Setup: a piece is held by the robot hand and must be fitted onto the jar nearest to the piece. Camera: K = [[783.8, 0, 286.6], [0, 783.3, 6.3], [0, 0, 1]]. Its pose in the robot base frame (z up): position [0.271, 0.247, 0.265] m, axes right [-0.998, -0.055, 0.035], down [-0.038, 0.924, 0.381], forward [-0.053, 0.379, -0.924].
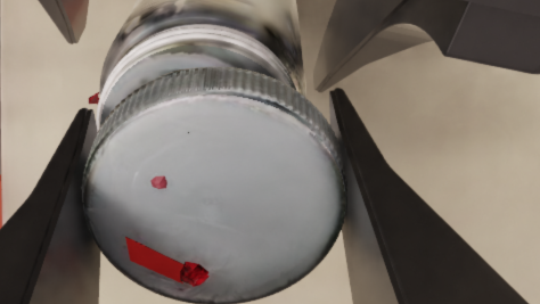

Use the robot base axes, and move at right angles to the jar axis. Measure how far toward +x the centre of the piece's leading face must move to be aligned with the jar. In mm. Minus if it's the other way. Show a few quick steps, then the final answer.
Move to the right ≈ -4.9 mm, along [-1.00, 0.07, 0.00]
Move further from the camera ≈ -0.9 mm, along [0.07, 1.00, 0.00]
x: -4.9 × -1.0 + -0.9 × 0.07 = 4.8 mm
Answer: 4.8
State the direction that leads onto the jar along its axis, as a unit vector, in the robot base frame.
[0.00, 0.00, -1.00]
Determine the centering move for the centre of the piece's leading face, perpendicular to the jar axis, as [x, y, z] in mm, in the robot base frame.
[4.8, -1.2, 0.0]
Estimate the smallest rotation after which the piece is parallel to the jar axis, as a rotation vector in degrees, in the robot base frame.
[2, 0, 0]
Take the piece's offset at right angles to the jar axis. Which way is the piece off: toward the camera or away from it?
Away from the camera, 0.9 mm.
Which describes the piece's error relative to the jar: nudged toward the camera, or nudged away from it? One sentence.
It's nudged away from the camera.
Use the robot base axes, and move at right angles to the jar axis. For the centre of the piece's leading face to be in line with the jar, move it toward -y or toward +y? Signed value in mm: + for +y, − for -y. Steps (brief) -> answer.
Move to the right ≈ -4.9 mm, along [-1.00, 0.07, 0.00]
Move further from the camera ≈ -0.9 mm, along [0.07, 1.00, 0.00]
y: -4.9 × 0.07 + -0.9 × 1.0 = -1.2 mm
Answer: -1.2
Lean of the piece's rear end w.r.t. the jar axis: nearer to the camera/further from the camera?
Further
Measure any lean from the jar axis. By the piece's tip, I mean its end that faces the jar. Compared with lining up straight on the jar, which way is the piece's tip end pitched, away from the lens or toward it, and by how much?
Toward the lens, 2°
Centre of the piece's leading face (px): [217, 175]
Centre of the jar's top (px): [199, 133]
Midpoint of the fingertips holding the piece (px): [219, 119]
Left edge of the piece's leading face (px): [89, 164]
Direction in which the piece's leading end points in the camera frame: [-0.03, -0.41, 0.91]
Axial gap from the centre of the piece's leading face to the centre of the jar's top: 14.2 mm
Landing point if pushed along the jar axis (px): [220, 138]
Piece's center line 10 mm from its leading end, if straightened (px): [215, 205]
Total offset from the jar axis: 5.0 mm
